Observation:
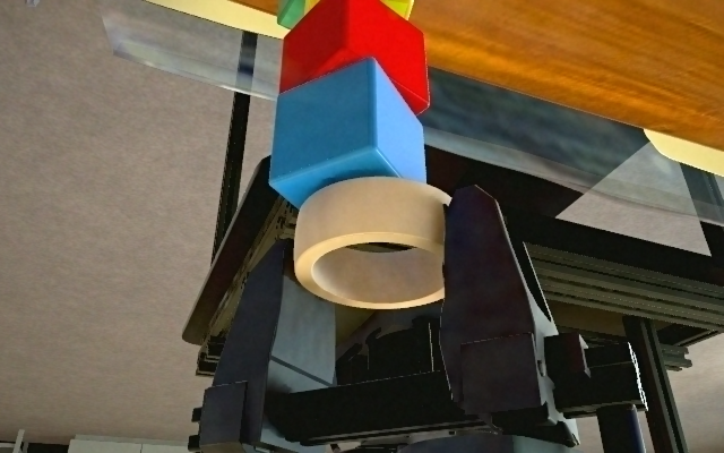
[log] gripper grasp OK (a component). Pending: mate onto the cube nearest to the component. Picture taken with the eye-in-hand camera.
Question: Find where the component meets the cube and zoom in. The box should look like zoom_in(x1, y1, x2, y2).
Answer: zoom_in(240, 40, 560, 360)
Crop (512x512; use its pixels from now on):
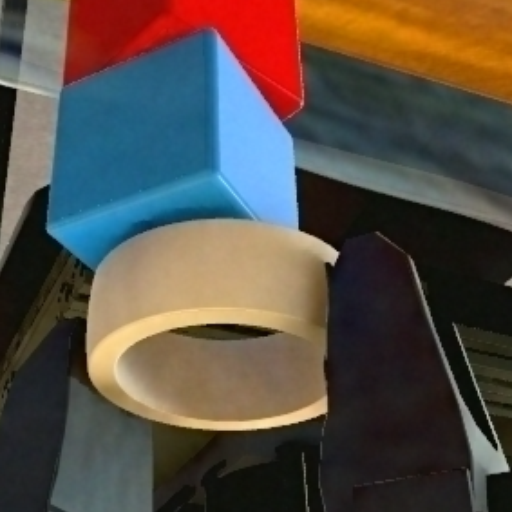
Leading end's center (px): [225, 291]
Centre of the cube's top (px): [178, 256]
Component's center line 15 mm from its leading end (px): [225, 378]
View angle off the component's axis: 59 degrees
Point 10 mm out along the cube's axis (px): [178, 313]
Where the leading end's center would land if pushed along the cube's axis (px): [224, 276]
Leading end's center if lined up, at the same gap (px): [178, 271]
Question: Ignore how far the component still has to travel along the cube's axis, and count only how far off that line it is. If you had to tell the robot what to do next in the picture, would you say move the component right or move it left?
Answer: I'd say move it left.
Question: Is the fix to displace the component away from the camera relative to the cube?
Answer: No
